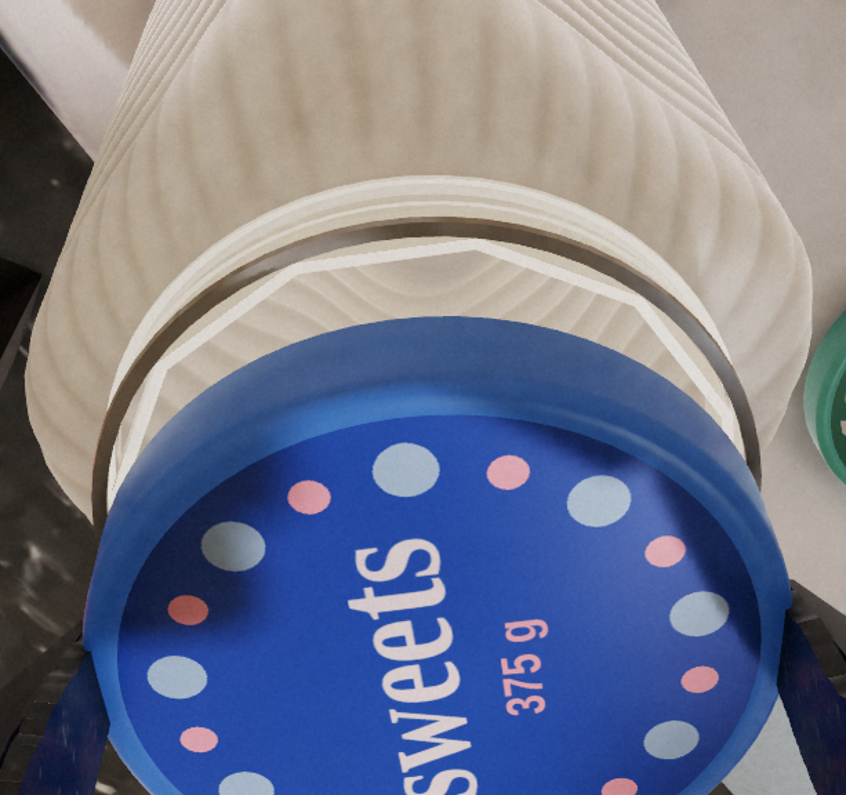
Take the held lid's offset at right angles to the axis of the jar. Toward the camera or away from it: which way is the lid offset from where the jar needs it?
Away

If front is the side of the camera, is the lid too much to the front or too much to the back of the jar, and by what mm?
Too much to the back, 11.6 mm.
